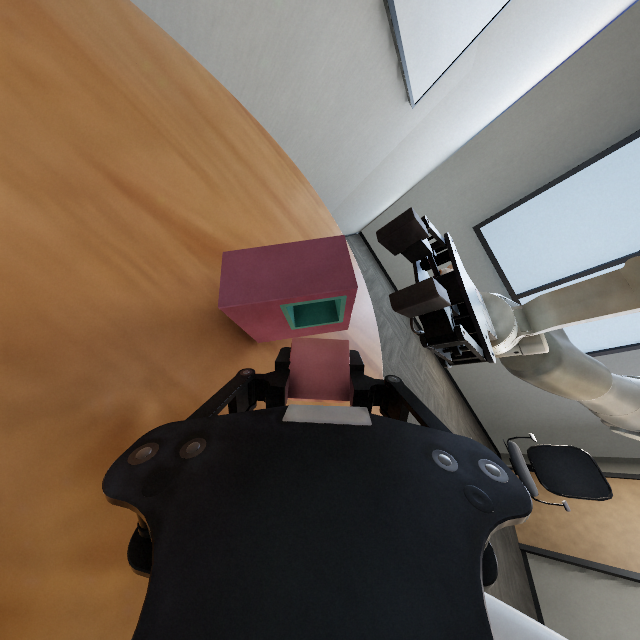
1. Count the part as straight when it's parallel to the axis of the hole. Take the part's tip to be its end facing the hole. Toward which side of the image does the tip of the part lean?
Right
